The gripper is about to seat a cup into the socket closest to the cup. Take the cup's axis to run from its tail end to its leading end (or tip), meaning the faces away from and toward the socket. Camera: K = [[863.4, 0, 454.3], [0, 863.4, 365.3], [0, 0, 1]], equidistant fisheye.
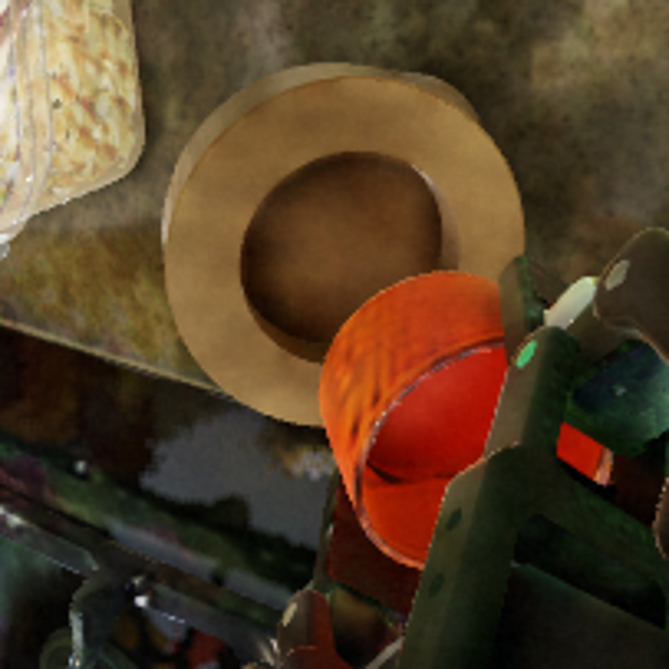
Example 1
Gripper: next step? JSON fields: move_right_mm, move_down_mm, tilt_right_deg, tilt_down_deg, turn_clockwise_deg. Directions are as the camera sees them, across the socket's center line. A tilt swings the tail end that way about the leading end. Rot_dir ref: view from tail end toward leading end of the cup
{"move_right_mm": -10.6, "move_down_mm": -18.8, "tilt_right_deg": -2, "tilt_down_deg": -4, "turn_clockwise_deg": 0}
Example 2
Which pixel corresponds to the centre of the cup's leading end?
(430, 375)
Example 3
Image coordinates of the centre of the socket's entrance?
(353, 263)
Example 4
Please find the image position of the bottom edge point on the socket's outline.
(358, 365)
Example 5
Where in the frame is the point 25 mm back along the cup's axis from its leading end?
(473, 438)
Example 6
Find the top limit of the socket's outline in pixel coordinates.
(348, 151)
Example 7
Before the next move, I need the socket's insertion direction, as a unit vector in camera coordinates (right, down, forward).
[-0.32, -0.42, 0.85]
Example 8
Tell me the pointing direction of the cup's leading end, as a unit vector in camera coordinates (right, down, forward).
[-0.36, -0.48, 0.80]
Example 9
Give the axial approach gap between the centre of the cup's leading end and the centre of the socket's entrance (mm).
25 mm
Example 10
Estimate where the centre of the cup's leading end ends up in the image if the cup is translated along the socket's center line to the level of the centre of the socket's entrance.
(399, 331)
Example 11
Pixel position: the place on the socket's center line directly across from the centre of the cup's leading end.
(379, 300)
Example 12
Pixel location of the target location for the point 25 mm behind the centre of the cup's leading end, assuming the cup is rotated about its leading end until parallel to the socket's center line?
(469, 431)
